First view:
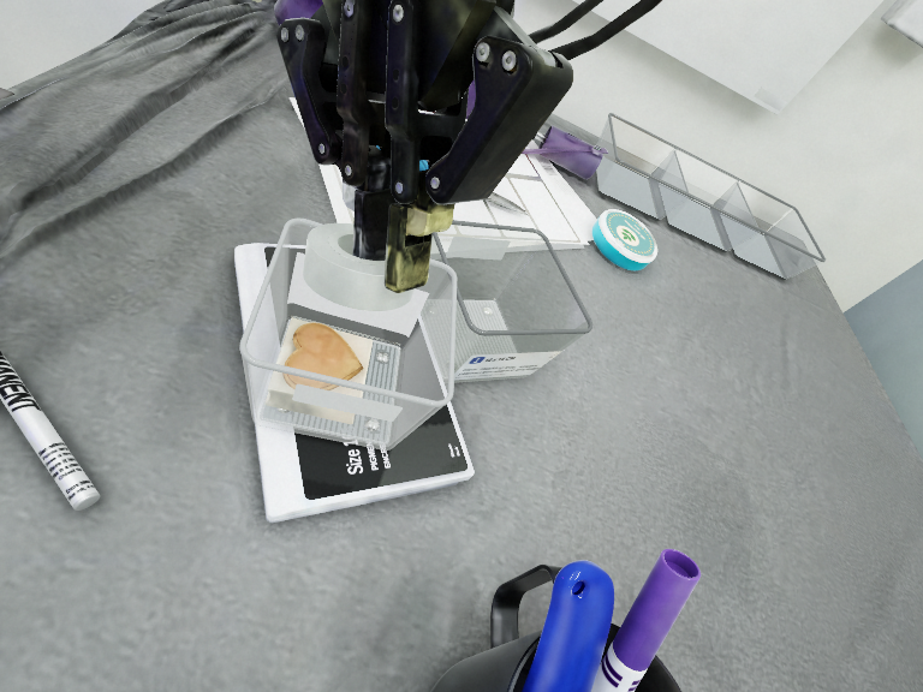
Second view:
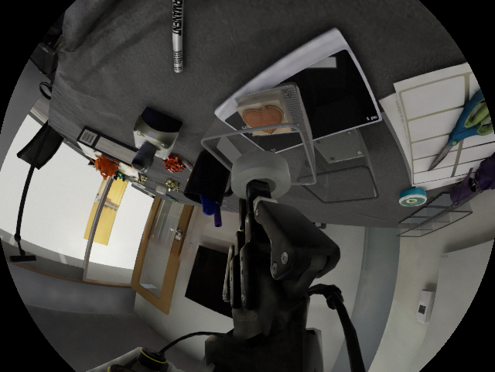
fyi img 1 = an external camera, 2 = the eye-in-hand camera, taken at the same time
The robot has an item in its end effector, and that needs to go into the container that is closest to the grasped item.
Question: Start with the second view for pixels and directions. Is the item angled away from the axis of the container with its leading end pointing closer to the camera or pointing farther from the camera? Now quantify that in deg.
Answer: 14° farther
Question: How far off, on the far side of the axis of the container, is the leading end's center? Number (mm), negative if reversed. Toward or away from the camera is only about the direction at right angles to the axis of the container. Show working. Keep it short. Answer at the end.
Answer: The second view: leading end at [260, 170], container at [262, 163]
The first view: leading end at [359, 281], container at [366, 304]
Let g be the gap along the axis, d the offset away from the second view's camera, and s the offset to the right in the second view
s ≈ -1.0 mm
In the second view it looks 6.9 mm out along the axis: 0.87 g + 0.49 d = 6.9
In the first view it looks -6.9 mm across the axis (right is positive): 0.93 d + 0.37 s = -6.9
Solving: g = 11.9 mm, d = -7.0 mm
So: -7.0
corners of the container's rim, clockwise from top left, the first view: [292, 216], [454, 268], [449, 404], [240, 355]
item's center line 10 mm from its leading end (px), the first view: [363, 263]
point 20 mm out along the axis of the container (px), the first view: [376, 278]
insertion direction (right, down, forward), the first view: [-0.38, 0.57, 0.73]
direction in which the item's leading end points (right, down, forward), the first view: [-0.28, 0.80, 0.52]
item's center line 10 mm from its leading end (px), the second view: [260, 179]
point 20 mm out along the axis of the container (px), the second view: [258, 181]
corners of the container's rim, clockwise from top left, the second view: [199, 141], [297, 126], [315, 184], [244, 183]
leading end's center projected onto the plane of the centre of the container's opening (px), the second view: [262, 160]
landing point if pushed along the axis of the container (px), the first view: [354, 297]
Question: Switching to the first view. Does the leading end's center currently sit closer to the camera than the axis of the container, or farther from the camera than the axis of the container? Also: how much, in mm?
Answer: 1.9 mm farther
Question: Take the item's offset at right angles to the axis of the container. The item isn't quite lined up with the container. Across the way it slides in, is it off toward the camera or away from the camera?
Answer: away
